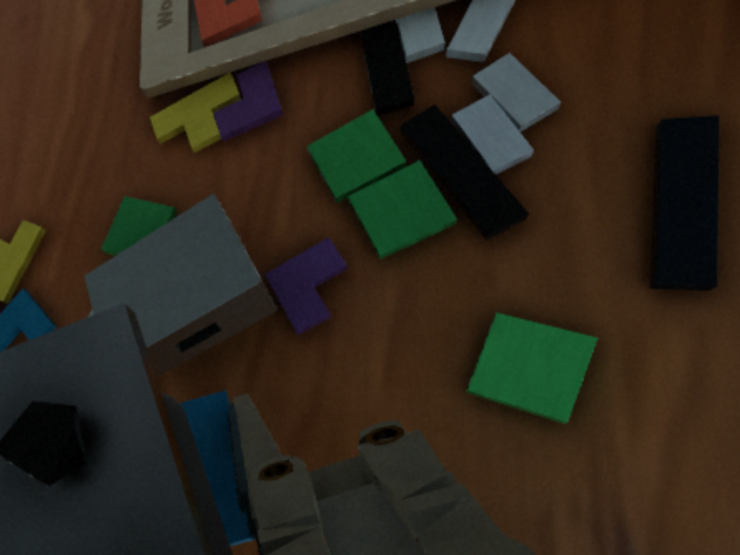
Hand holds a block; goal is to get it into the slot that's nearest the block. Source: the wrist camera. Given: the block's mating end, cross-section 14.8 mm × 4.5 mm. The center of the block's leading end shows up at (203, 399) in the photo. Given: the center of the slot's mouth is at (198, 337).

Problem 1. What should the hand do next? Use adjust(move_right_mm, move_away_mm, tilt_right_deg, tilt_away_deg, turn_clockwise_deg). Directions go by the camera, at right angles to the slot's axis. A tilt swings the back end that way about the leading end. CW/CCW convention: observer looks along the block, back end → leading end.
adjust(5.6, 0.0, 4, -3, -19)
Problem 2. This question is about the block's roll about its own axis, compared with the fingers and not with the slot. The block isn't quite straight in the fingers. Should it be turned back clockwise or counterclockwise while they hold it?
It should be turned back counterclockwise, 9.7 degrees.
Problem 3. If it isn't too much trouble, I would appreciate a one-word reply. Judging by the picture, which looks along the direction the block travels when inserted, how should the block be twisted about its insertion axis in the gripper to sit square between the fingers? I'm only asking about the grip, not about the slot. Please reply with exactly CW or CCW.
CCW
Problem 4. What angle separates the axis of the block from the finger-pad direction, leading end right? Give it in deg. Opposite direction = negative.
-0.1
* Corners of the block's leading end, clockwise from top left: (180, 402), (225, 389), (226, 396), (182, 408)
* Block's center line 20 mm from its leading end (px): (221, 457)
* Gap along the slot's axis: 23.1 mm
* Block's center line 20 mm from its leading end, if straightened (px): (224, 454)
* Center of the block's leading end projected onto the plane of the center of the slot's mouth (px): (182, 343)
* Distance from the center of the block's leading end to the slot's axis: 5.6 mm
